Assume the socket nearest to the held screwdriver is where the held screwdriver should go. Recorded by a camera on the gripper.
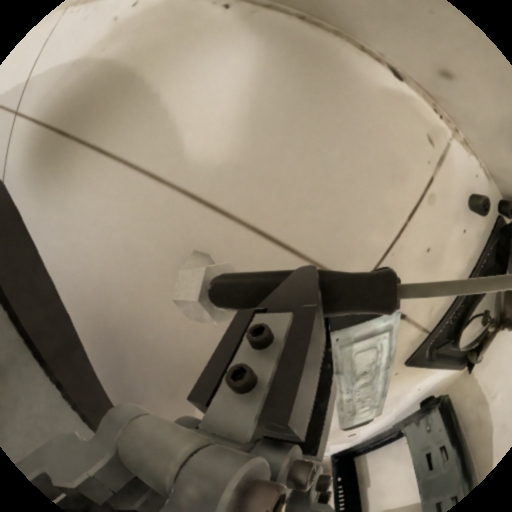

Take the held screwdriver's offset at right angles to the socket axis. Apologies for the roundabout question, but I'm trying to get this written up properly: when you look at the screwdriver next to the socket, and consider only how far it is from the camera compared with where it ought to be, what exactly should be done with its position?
Move it farther from the camera
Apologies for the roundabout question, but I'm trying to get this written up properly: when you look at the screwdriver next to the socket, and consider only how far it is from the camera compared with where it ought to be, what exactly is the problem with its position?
It's too close to the camera
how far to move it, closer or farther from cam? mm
farther, 9.0 mm
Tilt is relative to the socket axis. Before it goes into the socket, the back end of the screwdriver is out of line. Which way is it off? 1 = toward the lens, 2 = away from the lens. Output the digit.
2
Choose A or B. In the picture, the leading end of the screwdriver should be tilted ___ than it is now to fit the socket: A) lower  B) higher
A
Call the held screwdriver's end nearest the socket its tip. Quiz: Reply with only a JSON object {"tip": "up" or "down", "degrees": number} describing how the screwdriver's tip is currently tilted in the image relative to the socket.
{"tip": "up", "degrees": 3}
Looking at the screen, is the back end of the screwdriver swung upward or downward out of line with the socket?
downward
